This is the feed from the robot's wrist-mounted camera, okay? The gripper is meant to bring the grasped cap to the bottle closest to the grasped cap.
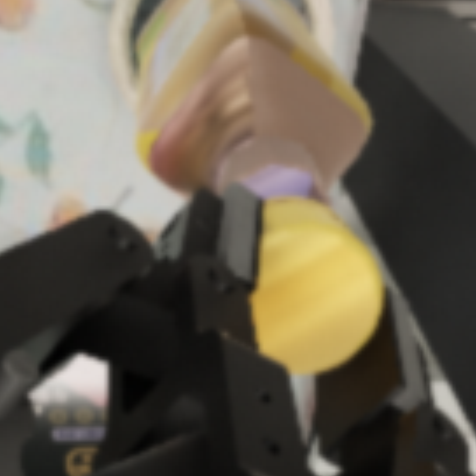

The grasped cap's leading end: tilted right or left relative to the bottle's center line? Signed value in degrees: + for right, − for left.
-7
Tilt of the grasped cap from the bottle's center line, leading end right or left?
left
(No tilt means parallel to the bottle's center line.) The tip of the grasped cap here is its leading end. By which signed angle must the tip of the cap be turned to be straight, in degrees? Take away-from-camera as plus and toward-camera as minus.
-8°
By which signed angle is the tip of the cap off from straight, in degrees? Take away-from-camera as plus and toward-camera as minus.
+8°
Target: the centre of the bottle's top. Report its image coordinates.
(277, 210)
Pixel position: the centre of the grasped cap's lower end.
(283, 271)
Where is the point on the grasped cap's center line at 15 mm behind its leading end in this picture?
(298, 291)
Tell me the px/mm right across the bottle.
4.1
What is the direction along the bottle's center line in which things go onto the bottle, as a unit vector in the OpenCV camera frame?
[-0.01, -0.48, 0.88]
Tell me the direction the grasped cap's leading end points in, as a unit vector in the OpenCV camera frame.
[-0.07, -0.32, 0.95]
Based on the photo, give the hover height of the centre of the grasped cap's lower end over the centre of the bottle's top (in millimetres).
35.0
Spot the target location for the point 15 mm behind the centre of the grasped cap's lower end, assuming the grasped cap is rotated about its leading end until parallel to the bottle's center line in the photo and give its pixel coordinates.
(293, 304)
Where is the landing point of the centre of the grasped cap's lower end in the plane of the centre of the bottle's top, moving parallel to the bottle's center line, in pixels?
(265, 211)
